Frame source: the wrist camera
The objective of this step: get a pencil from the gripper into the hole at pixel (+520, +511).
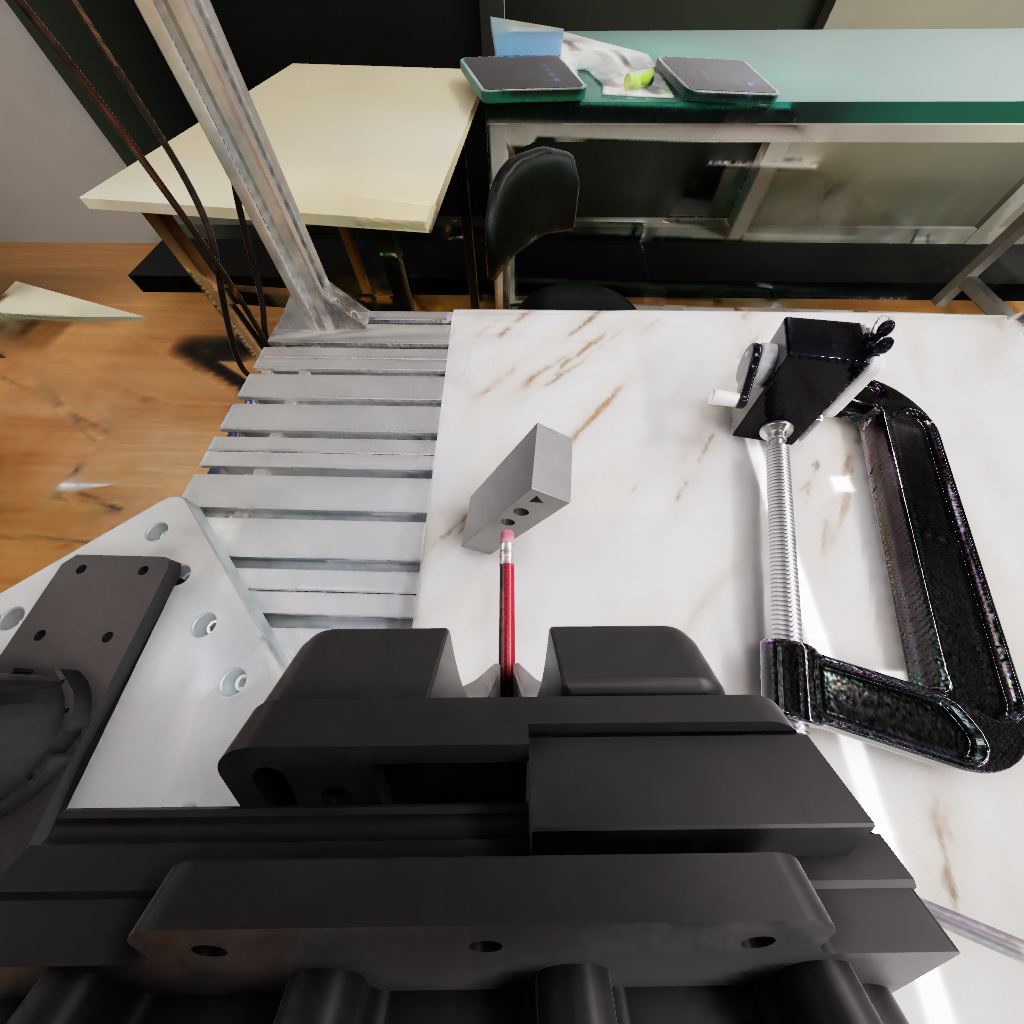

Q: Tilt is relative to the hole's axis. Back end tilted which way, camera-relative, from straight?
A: Toward the camera.
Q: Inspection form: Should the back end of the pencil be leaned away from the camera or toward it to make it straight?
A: The back end should be leaned 3° away from the camera.
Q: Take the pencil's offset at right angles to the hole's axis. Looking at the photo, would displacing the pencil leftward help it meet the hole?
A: No
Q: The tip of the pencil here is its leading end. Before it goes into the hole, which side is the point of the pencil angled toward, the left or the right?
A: It's angled toward the left.
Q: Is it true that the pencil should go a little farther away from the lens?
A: No
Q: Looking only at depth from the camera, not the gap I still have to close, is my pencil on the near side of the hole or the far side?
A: It's on the far side.
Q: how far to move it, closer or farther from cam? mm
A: closer, 4.1 mm
